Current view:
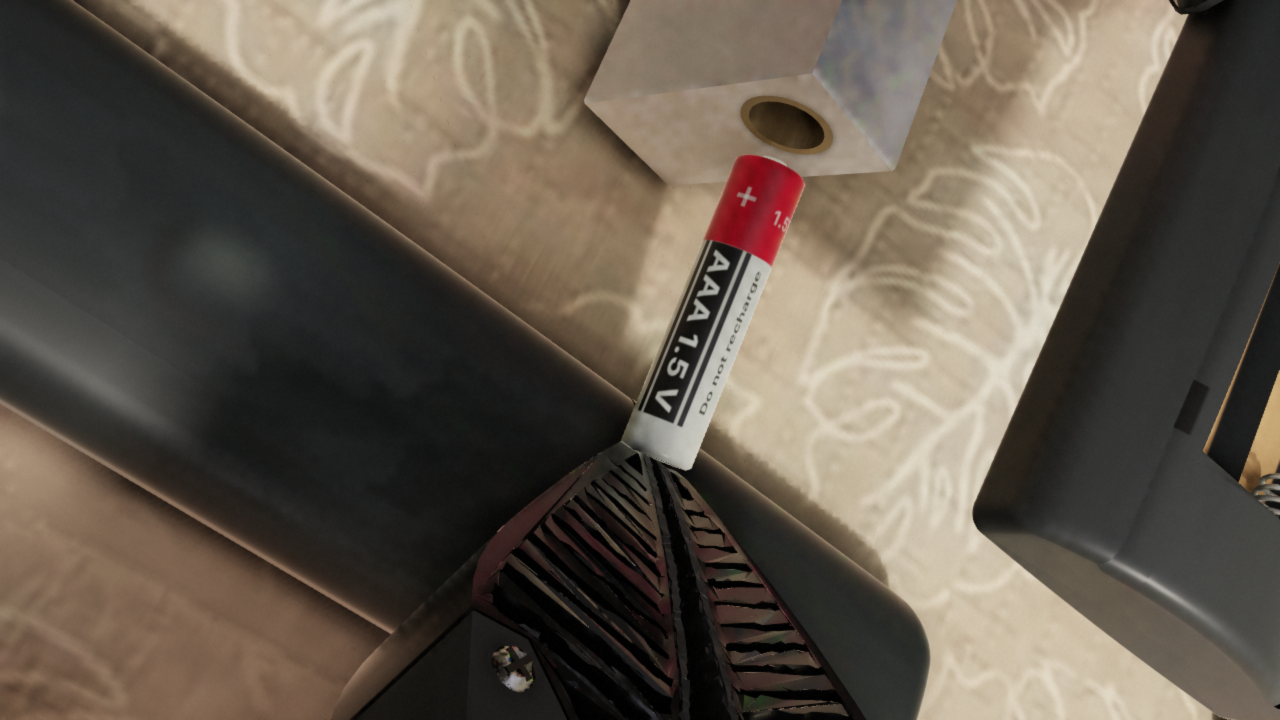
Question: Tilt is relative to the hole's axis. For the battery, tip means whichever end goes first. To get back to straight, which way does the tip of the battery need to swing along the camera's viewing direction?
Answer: Away from the camera

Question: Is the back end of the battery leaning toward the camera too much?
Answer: No

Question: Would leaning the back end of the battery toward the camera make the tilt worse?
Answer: No

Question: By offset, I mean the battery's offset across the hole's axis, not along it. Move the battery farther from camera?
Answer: Yes

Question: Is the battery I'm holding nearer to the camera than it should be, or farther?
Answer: It's nearer than it should be.

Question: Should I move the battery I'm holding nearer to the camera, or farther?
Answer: I should move it farther.
